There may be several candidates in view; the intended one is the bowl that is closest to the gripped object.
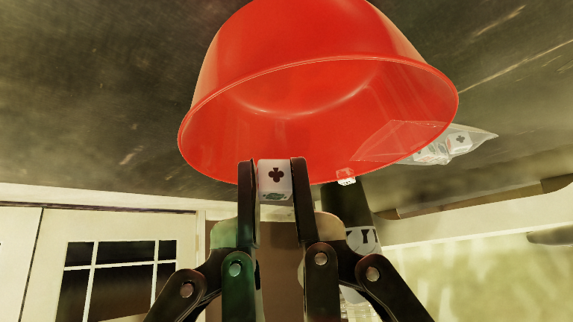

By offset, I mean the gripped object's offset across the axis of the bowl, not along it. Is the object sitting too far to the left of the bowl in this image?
Yes
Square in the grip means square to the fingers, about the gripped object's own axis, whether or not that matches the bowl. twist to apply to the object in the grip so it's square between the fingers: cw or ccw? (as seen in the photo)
ccw
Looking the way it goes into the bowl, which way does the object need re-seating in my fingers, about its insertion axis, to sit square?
Counterclockwise
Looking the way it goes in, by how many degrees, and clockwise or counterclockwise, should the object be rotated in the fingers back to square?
It should be rotated 10.7° counterclockwise back to square.
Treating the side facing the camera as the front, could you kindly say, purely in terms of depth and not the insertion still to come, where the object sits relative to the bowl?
Behind it
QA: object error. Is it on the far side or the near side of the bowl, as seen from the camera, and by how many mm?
Far side, 8.5 mm
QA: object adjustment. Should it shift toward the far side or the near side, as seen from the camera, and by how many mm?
Near side, 8.5 mm
